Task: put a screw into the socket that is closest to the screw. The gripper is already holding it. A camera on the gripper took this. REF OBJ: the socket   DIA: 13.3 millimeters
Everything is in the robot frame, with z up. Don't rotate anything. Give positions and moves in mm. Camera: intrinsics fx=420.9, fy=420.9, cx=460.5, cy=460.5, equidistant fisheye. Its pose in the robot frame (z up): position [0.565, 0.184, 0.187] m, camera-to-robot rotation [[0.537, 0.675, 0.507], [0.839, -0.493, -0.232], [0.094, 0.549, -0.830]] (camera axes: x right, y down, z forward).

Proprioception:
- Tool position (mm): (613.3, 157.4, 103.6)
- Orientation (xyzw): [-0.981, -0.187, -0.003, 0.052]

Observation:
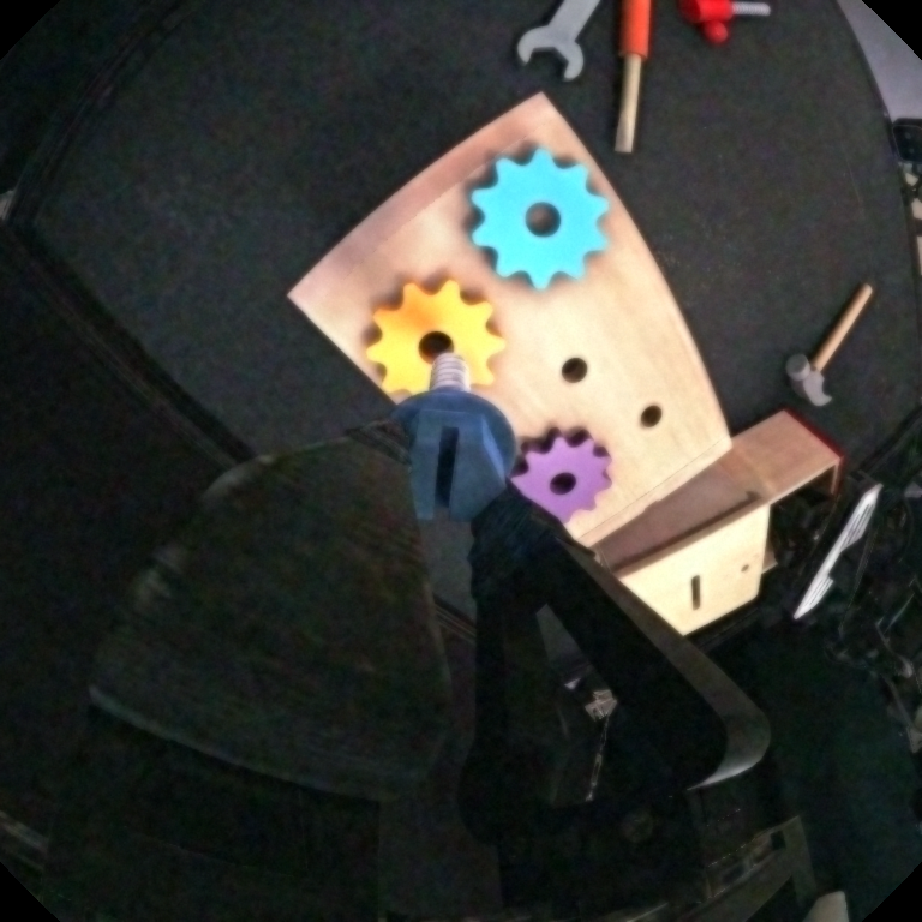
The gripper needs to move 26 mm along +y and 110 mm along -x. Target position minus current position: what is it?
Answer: (-110.0, 26.0, 0.0)

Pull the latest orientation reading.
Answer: [-0.981, -0.187, -0.003, 0.052]

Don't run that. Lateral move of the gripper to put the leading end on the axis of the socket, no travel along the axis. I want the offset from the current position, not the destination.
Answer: (-2.0, -3.1, 0.0)
